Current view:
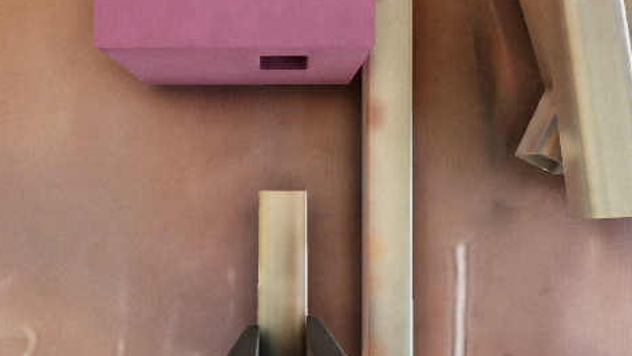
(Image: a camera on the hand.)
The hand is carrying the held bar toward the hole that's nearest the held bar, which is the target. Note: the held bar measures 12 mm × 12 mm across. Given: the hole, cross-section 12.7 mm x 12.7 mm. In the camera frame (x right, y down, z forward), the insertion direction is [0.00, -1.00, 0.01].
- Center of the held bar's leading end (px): (283, 193)
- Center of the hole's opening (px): (283, 63)
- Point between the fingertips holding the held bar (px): (282, 339)
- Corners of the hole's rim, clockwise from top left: (256, 55), (310, 55), (307, 69), (259, 69)
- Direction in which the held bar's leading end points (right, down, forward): [0.01, -0.99, 0.15]

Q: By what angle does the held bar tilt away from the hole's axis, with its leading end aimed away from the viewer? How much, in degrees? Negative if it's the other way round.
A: 8

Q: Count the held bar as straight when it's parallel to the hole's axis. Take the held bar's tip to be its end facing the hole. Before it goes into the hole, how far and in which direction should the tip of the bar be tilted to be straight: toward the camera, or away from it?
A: 8° toward the camera

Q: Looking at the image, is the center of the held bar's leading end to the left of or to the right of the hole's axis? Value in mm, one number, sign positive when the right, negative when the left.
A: 0.1

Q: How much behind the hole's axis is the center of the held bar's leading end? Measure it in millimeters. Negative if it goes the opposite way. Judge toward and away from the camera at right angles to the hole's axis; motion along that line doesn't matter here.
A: 5.7

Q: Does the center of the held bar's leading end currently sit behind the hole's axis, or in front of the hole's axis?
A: Behind

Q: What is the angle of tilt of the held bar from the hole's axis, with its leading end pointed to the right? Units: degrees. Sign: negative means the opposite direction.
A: 0

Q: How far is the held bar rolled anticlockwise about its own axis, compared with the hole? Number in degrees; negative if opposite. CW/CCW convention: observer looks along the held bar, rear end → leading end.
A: 1
